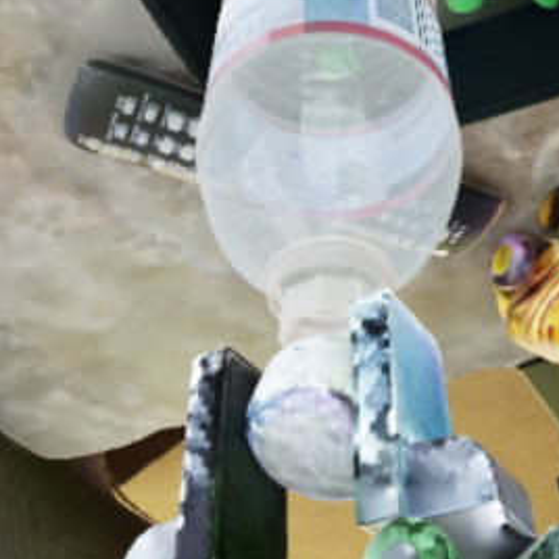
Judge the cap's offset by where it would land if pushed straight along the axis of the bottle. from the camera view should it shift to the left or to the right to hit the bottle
to the left

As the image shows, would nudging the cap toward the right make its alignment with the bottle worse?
Yes

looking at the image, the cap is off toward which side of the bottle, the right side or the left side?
the right side

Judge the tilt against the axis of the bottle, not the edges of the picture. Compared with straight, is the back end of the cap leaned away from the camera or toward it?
Toward the camera

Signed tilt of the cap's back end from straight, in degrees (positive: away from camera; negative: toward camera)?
-24°

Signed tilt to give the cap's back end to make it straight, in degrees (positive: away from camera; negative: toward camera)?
+24°

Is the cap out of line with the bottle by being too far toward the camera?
Yes

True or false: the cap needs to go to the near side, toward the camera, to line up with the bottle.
False

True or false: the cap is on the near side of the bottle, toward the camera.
True

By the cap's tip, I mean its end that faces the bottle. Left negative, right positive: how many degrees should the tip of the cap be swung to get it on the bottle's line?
-13°

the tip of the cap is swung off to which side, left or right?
right
